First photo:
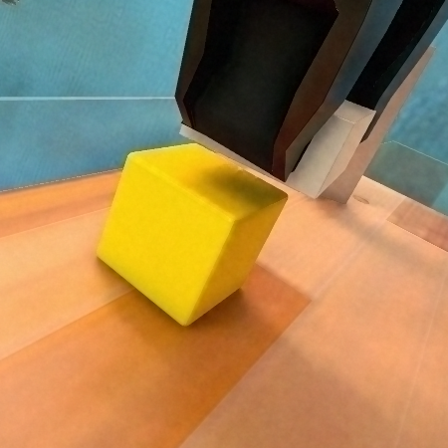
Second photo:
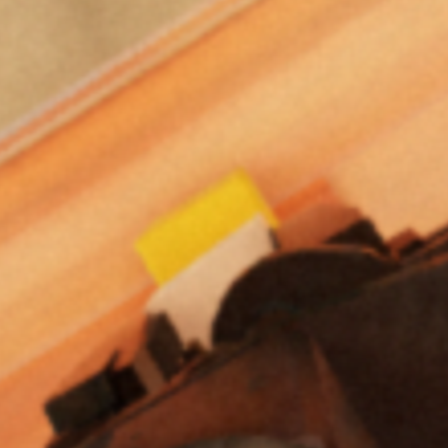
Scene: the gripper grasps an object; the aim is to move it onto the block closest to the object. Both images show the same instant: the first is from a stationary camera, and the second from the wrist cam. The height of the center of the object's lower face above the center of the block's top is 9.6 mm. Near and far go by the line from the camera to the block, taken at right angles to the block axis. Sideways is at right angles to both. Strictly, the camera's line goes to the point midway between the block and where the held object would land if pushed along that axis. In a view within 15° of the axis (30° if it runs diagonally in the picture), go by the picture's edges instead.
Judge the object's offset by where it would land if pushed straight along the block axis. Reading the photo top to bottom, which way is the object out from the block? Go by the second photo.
Toward the bottom

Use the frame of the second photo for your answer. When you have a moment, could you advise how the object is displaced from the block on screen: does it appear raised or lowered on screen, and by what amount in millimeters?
Lowered, 6.9 mm

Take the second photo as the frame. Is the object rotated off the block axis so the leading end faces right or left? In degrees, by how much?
1.2° right

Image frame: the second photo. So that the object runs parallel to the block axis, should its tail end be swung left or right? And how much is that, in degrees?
1.2° right

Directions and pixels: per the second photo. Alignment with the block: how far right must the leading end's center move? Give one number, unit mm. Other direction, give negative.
-6.0

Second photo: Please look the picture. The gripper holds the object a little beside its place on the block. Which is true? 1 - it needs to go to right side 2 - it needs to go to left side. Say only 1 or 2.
2

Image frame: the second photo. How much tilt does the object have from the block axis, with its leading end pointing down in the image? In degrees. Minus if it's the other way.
0.4

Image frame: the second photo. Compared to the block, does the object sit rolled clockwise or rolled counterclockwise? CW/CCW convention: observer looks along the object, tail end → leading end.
counterclockwise
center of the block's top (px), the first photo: (212, 173)
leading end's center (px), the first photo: (266, 153)
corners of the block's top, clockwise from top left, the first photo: (125, 150), (195, 141), (292, 194), (237, 220)
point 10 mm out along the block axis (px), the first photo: (229, 134)
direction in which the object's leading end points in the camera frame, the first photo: [-0.27, 0.86, 0.43]
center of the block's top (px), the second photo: (221, 264)
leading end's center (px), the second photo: (248, 307)
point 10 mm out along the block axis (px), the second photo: (220, 274)
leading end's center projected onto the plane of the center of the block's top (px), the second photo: (248, 296)
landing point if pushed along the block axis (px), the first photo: (248, 191)
